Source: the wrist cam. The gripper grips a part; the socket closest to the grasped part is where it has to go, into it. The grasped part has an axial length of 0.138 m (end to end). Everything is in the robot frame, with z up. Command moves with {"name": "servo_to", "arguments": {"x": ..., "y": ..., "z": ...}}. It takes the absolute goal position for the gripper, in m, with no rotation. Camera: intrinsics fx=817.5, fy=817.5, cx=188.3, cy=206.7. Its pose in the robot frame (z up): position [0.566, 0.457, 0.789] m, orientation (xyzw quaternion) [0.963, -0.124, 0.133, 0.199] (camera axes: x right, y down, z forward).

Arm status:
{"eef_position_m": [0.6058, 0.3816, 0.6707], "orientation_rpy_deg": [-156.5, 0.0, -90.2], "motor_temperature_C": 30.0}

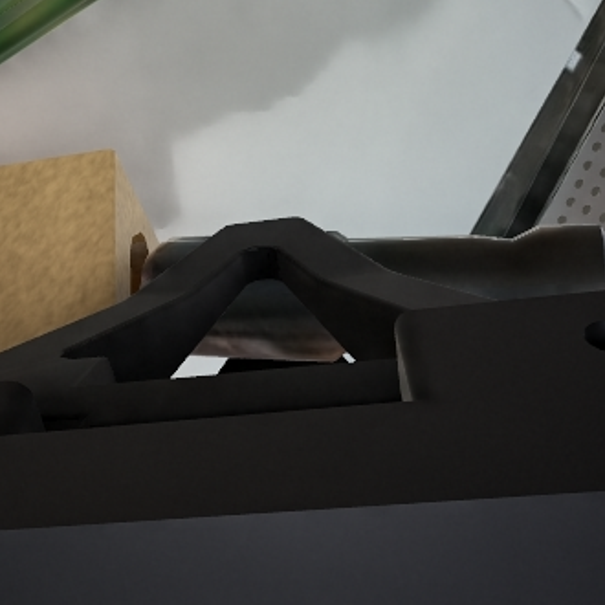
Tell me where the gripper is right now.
[0.6058, 0.3816, 0.6707]
